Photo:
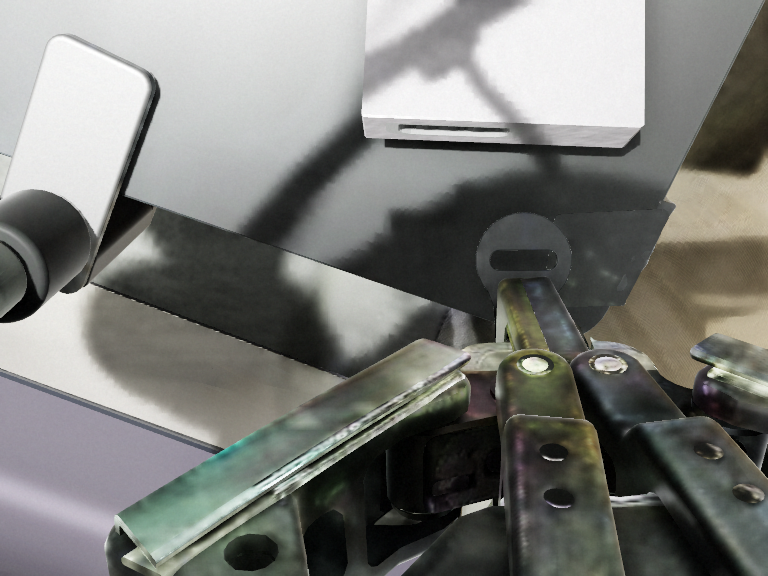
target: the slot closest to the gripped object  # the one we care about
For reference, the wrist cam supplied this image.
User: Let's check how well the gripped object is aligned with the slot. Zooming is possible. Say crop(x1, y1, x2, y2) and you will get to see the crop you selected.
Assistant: crop(308, 0, 768, 460)
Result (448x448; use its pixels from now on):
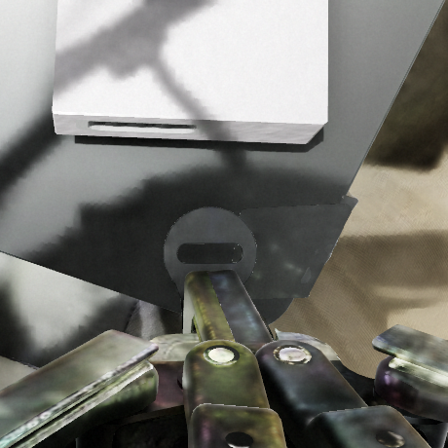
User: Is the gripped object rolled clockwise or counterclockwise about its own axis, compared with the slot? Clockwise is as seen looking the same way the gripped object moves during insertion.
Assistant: Counterclockwise
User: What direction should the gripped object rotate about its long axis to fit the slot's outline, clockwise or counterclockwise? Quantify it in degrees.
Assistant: Clockwise, 5°
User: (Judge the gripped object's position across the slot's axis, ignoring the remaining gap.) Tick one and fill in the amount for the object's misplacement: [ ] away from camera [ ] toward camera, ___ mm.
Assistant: Toward camera, 6.6 mm
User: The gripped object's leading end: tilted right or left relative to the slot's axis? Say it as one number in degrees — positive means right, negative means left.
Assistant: -2
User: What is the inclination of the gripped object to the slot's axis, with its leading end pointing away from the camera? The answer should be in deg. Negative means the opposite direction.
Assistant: -8
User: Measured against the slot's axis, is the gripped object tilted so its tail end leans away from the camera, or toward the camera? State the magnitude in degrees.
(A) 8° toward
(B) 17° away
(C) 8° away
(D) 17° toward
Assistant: C
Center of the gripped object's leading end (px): (209, 206)
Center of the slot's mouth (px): (141, 127)
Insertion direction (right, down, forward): [0.05, -0.99, 0.13]
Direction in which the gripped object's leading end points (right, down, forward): [0.00, -1.00, 0.00]
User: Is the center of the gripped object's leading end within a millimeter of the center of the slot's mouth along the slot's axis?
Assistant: No
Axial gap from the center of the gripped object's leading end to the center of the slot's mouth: 20.8 mm
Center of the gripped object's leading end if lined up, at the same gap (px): (138, 211)
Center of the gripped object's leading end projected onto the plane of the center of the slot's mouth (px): (211, 118)
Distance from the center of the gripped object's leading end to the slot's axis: 17.7 mm
